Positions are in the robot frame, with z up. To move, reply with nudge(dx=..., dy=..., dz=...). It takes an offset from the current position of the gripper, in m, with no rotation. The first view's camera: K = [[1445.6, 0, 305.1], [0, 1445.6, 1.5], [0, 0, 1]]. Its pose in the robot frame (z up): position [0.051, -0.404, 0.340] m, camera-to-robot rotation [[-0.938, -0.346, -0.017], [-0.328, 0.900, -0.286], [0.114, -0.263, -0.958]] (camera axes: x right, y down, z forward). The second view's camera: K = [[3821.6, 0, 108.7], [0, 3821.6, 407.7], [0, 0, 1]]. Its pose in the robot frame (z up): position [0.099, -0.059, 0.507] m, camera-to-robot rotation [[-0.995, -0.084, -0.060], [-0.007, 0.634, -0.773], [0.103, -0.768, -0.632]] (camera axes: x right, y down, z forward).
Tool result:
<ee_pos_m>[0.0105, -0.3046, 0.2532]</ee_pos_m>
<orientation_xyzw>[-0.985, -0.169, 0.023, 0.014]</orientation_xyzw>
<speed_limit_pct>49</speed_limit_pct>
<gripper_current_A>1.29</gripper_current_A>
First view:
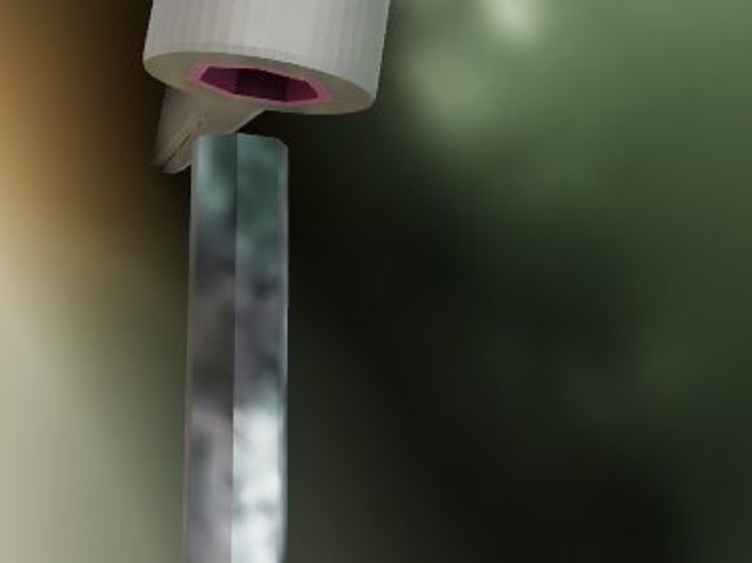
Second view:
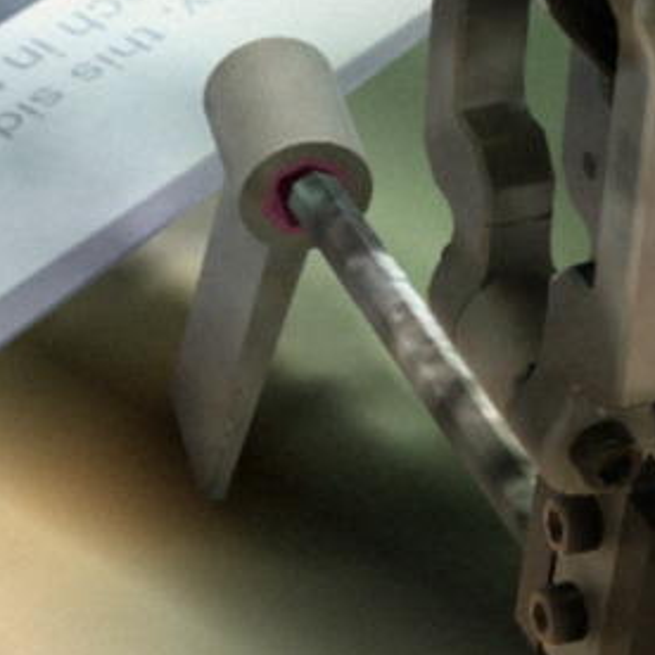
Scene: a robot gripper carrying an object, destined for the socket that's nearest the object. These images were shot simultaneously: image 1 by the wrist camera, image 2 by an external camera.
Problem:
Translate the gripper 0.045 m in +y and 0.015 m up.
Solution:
nudge(dx=0.0000, dy=0.0450, dz=0.0150)
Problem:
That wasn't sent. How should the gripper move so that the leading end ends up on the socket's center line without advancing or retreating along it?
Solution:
nudge(dx=-0.0008, dy=-0.0001, dz=-0.0043)
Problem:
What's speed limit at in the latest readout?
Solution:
49%
